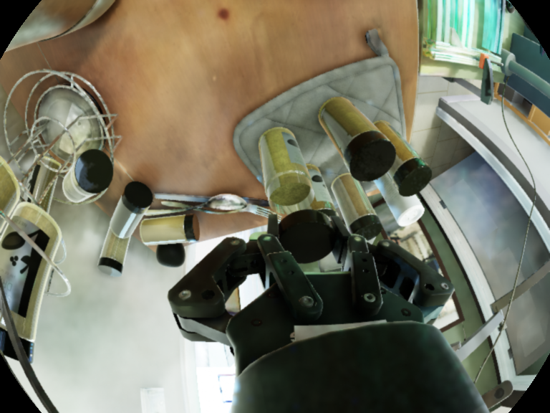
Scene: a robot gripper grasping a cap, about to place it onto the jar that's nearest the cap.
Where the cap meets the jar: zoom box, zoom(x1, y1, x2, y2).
zoom(220, 150, 350, 280)
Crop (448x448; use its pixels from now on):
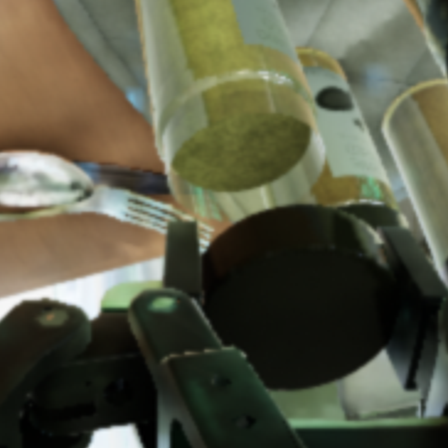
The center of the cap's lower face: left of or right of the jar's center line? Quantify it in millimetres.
right, 3.7 mm
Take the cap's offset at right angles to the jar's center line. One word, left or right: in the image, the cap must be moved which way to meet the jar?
left
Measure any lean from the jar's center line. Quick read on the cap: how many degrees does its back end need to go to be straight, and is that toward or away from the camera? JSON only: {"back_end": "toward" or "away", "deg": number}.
{"back_end": "away", "deg": 14.7}
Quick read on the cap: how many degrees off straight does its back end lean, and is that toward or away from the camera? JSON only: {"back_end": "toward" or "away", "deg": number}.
{"back_end": "toward", "deg": 14.7}
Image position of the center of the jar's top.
(241, 145)
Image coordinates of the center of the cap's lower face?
(291, 282)
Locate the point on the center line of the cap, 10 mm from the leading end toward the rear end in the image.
(297, 314)
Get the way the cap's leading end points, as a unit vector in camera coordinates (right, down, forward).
[-0.04, -0.59, 0.81]
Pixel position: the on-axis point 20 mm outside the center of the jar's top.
(255, 205)
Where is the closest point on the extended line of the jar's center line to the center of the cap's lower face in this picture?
(274, 285)
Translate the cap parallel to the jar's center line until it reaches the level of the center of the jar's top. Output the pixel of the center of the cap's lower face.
(255, 143)
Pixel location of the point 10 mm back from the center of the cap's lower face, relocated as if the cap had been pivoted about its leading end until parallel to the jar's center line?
(300, 321)
